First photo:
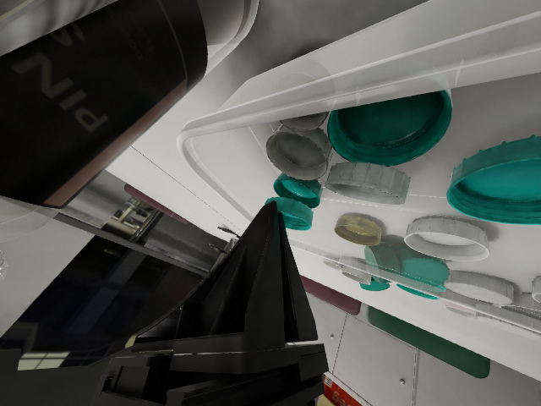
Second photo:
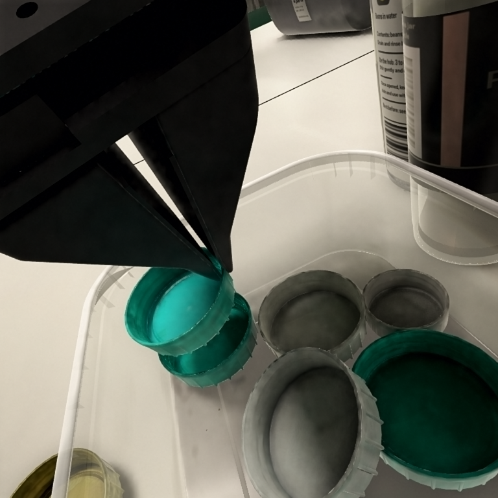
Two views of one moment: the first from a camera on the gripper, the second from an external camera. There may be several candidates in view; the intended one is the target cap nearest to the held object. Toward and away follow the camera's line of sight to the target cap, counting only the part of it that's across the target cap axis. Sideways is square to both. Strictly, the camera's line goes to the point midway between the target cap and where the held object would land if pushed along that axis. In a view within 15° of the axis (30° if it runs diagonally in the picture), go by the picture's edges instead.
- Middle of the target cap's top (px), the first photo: (295, 195)
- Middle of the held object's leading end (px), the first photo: (289, 207)
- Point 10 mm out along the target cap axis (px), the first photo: (290, 205)
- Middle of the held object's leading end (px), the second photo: (190, 307)
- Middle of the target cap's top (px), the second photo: (203, 327)
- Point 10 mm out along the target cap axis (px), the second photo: (193, 312)
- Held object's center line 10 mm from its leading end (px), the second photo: (175, 294)
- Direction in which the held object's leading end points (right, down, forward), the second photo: [0.40, 0.62, 0.68]
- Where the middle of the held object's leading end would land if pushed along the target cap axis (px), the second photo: (203, 327)
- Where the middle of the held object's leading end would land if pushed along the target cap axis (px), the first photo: (295, 195)
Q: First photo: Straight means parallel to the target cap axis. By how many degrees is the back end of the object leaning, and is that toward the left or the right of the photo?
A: 9°, toward the right.
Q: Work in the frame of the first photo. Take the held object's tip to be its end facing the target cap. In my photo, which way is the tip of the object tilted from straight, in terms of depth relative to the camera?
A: Toward the camera
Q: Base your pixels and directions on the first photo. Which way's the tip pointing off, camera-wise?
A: Toward the camera.
